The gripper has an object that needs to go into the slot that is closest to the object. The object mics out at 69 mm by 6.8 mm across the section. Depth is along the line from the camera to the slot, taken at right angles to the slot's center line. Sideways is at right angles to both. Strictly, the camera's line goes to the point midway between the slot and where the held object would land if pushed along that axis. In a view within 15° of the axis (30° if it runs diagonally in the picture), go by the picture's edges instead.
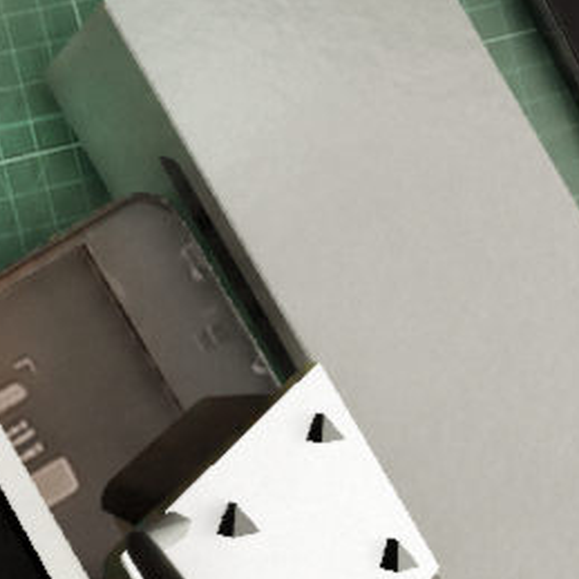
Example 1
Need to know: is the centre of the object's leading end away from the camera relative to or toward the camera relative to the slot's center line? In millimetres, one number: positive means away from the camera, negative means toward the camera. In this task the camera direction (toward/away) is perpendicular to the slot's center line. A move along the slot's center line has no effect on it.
5.2

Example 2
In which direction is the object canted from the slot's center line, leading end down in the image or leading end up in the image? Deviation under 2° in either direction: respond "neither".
neither

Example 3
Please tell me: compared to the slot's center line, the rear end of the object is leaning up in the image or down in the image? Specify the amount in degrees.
down, 1°

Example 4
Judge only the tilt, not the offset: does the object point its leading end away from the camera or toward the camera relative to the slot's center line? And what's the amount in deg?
0°
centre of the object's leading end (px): (242, 318)
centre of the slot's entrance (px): (253, 309)
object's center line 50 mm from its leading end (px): (37, 446)
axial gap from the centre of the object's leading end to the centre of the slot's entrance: 1.4 mm
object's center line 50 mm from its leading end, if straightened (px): (36, 443)
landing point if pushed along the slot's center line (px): (248, 314)
